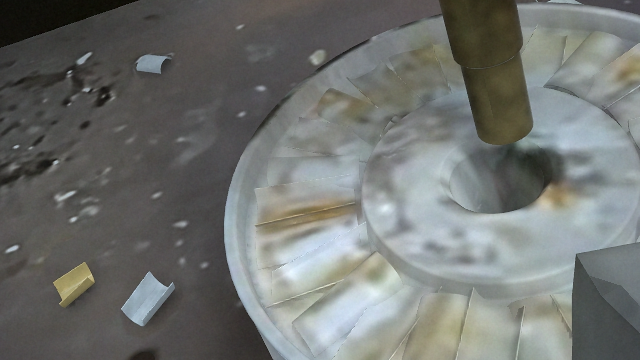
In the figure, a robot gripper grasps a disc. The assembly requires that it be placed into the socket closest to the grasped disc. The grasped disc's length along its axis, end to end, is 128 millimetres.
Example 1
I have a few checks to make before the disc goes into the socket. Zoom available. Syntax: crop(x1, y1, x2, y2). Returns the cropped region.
crop(340, 0, 640, 300)
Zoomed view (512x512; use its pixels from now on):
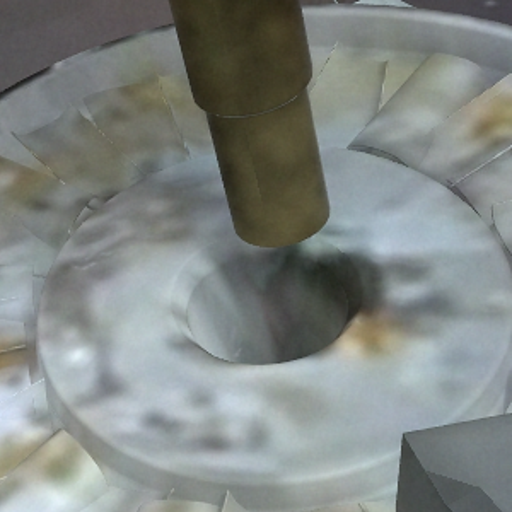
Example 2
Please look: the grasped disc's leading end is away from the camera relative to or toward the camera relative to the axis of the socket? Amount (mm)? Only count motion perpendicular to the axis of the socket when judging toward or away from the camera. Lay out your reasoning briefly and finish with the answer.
Lower end at (281, 219), socket at (264, 293)
Gap along the axis ≈ 6.5 mm
Pushed straight in, it lands at (284, 252)
Its miss has a component of 38.1 px away from the camera
Scale that way ≈ 5.07 px/mm
Offset = 38.1 / 5.07 = 7.5 mm
Final answer: away, 7.5 mm
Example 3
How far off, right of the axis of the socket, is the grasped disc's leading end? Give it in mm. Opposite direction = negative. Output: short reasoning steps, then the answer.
Lower end at (281, 219), socket at (264, 293)
Gap along the axis ≈ 6.5 mm
Pushed straight in, it lands at (284, 252)
Its miss has a component of 24.0 px right
Scale that way ≈ 7.36 px/mm
Offset = 24.0 / 7.36 = 3.3 mm
Final answer: +3.3
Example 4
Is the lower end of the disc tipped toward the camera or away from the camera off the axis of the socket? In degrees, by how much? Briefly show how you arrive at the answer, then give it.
If it were straight, the disc would be seen about 47° from end-on
It's seen about 54° from end-on
Its upper end leans 54 - 47 = 7° away from the camera, so its lower end points toward the camera
Final answer: toward, 7°
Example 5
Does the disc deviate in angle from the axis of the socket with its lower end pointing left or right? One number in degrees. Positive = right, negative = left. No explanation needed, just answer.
+6
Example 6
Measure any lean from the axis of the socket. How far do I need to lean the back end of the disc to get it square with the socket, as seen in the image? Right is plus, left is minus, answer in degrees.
6°
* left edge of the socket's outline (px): (172, 301)
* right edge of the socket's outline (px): (359, 284)
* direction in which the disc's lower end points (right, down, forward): [0.31, 0.76, 0.57]
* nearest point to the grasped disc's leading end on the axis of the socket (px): (260, 259)
